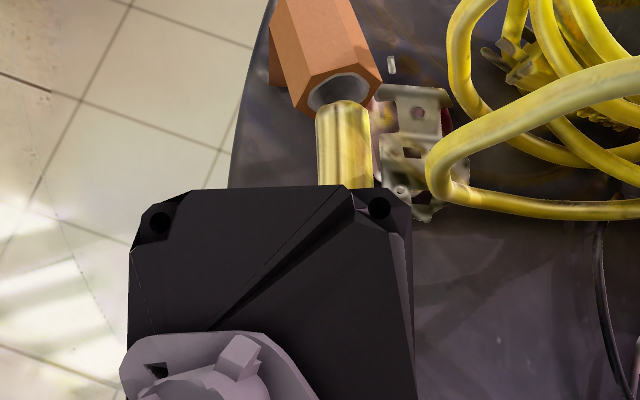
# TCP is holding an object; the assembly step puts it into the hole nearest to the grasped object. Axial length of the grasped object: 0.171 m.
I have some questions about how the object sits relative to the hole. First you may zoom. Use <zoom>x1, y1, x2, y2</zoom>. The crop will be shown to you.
<zoom>250, 20, 450, 220</zoom>
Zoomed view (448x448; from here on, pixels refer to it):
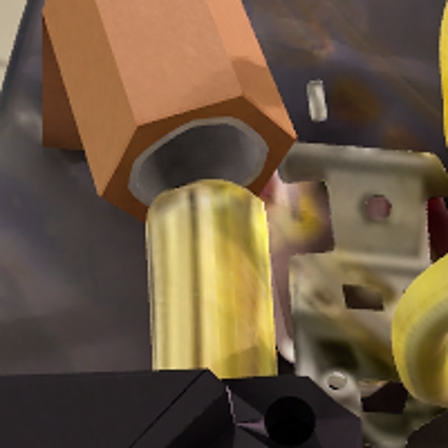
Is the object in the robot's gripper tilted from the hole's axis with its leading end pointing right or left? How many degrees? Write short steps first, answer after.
Leading end at (203, 186)
20 mm back along its center line: (211, 313)
If it were straight, that would be at (241, 291)
The difference has a component of 35.9 px left
At about 6.79 px/mm, that's 35.9 / 6.79 = 5.3 mm
Its rear end leans asin(5.3 / 20) = 15° that way, so its leading end points right
Final answer: Right, 15°
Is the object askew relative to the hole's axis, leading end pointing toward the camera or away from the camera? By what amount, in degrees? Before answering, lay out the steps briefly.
If it were straight, the object would be seen about 54° from end-on
It's seen about 70° from end-on
Its rear end leans 70 - 54 = 16° away from the camera, so its leading end points toward the camera
Final answer: Toward, 16°
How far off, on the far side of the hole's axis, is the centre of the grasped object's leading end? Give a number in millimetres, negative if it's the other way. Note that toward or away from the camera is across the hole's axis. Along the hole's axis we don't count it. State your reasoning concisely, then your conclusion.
Leading end at (203, 186), hole at (198, 168)
Gap along the axis ≈ 3.9 mm
Pushed straight in, it lands at (196, 167)
Its miss has a component of 1.6 px toward the camera
Scale that way ≈ 3.98 px/mm
Offset = 1.6 / 3.98 = 0.4 mm
Final answer: -0.4
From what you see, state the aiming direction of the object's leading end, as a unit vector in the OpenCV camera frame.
[-0.05, -0.98, 0.18]
